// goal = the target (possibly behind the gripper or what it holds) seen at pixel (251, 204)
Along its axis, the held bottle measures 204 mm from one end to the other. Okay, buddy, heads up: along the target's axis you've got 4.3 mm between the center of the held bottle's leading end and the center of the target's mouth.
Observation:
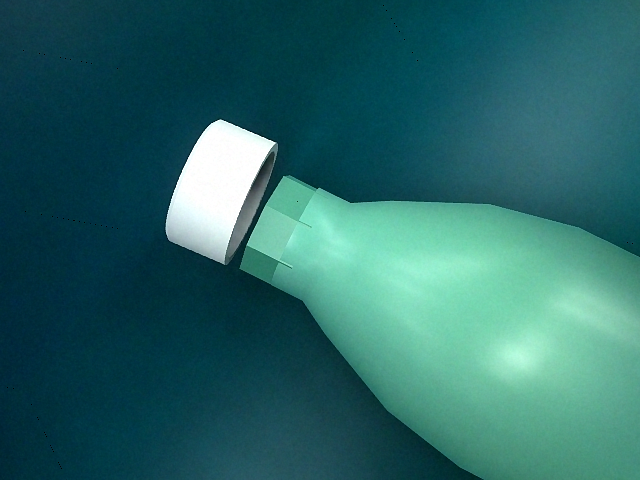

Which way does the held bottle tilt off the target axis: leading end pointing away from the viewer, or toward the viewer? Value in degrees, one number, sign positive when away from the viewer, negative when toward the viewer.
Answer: 1
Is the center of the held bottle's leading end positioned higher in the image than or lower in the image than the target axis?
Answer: lower
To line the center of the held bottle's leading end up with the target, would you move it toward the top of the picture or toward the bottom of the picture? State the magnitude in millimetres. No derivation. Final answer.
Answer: up, 2.4 mm
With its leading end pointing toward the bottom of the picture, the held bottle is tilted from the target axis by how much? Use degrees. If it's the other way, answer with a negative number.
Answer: -3
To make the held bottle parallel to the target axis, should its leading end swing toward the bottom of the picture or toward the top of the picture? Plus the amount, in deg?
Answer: down, 3°
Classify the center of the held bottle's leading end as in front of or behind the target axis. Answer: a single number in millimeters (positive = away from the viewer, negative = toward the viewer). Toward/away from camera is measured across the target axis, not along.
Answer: 0.3
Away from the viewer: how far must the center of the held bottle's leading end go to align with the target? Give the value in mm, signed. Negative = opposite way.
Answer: -0.3
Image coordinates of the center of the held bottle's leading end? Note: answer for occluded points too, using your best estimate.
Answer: [264, 221]
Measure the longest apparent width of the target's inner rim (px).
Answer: 115 px
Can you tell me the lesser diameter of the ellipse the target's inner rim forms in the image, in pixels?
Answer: 13 px
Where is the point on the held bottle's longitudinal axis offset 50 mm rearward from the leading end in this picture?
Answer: [460, 318]
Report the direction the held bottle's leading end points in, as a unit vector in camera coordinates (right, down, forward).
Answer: [-0.90, -0.44, 0.05]
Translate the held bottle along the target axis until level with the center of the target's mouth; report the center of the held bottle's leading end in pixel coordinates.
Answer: [247, 214]
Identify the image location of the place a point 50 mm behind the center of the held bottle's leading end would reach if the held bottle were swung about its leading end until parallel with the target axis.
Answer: [465, 306]
